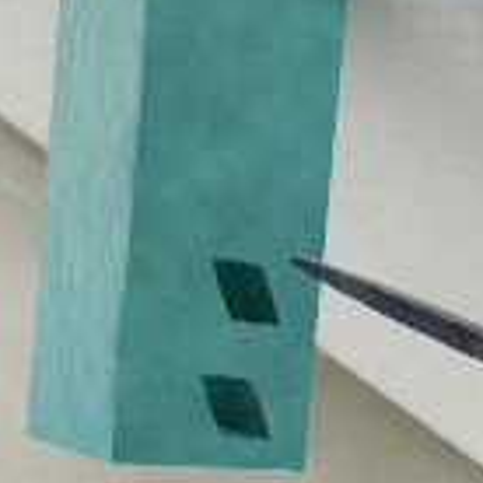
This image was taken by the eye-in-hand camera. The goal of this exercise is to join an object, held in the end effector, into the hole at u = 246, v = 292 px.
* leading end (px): x=293, y=258
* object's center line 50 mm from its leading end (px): x=474, y=340
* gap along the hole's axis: 25 mm
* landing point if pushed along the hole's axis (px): x=216, y=251

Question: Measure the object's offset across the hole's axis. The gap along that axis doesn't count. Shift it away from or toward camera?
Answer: Away

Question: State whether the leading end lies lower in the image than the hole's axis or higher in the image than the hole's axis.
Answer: higher

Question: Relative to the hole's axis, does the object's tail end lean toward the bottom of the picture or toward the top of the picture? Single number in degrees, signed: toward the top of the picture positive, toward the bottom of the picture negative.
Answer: -9

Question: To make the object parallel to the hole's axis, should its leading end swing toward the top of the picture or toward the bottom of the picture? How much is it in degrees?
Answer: down, 9°

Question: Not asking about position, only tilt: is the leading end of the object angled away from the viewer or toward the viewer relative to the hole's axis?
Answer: away

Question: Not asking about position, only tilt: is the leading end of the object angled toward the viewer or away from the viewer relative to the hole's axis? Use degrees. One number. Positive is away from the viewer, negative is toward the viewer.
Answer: 2
